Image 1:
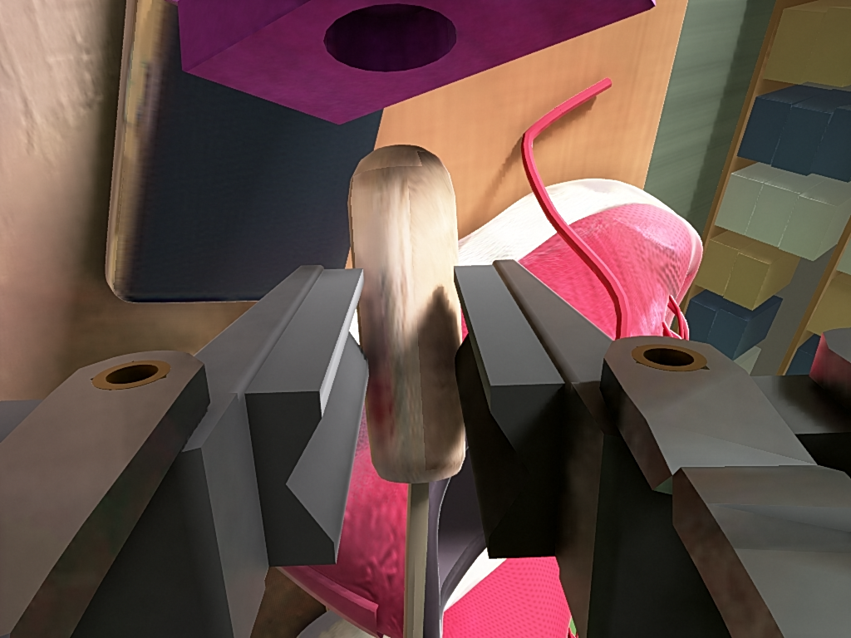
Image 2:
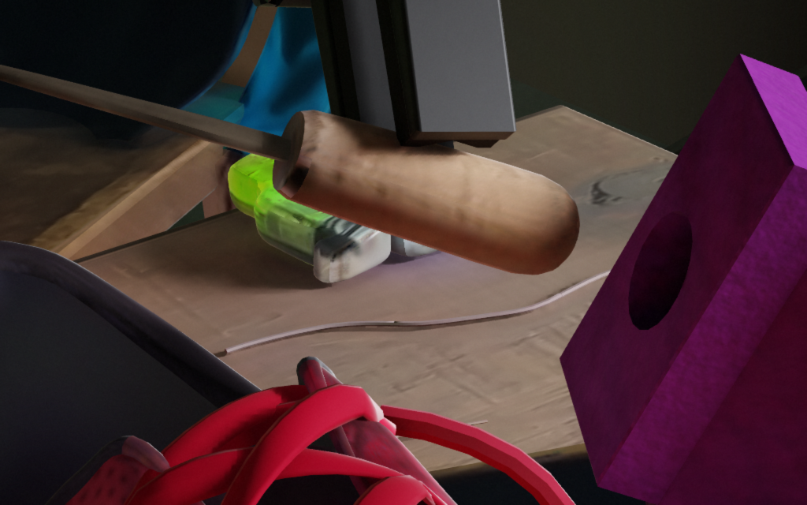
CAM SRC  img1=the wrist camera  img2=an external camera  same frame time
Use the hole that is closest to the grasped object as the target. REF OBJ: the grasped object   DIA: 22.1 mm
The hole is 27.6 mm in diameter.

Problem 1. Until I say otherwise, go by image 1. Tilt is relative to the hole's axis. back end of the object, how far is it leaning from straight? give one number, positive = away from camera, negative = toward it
+2°
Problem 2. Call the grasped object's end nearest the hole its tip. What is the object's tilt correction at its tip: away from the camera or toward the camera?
The tip needs 2° away from the camera.
